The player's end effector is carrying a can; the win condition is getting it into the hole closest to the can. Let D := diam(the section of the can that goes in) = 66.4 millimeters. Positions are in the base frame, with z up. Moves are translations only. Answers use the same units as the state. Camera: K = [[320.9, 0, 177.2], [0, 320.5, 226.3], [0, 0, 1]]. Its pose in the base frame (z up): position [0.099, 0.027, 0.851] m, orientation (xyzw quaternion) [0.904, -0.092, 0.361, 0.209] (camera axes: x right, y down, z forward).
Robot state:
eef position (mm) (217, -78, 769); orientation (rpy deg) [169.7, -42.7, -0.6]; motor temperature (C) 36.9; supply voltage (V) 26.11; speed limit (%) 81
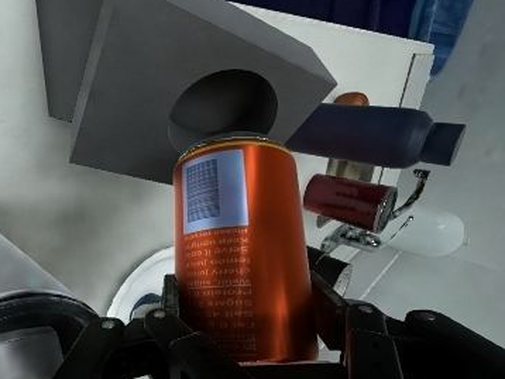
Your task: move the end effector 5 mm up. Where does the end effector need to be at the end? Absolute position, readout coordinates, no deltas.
(217, -78, 774)

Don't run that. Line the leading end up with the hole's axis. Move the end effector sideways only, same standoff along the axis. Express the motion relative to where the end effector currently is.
(1, 0, 1)
